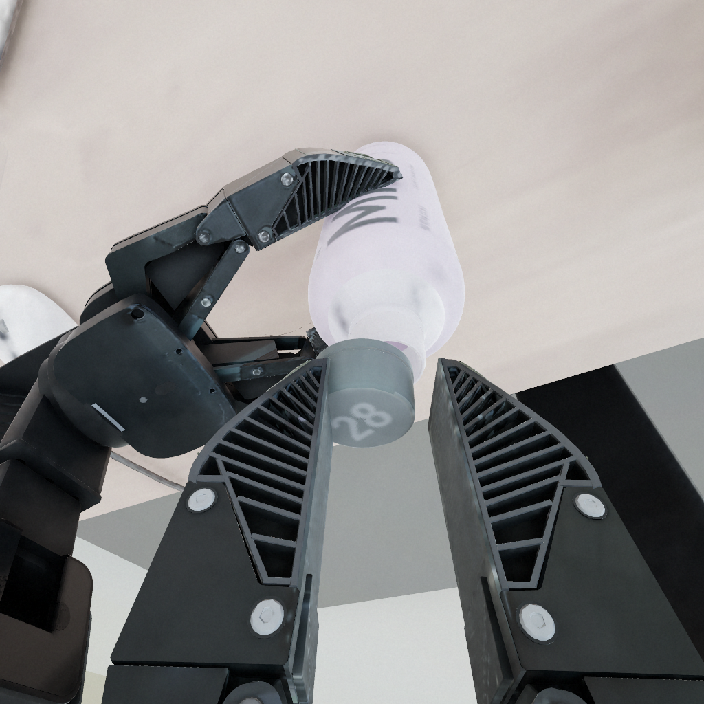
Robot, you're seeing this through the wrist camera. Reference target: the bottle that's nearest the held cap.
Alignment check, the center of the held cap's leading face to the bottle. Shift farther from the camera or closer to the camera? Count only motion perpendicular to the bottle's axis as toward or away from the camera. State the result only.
Farther
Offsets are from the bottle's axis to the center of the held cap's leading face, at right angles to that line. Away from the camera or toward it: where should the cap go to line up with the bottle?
Away from it
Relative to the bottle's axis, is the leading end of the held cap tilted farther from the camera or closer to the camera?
Closer
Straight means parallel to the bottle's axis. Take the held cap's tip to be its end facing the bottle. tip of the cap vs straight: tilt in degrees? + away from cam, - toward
-5°
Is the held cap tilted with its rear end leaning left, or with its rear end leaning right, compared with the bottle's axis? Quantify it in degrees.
Right, 1°
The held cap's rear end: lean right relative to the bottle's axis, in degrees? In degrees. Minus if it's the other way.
1
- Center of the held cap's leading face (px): (362, 374)
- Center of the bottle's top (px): (387, 367)
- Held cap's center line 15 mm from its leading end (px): (361, 414)
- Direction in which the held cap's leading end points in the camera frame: [0.03, -0.71, 0.71]
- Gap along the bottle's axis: 7.6 mm
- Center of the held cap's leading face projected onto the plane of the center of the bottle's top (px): (362, 357)
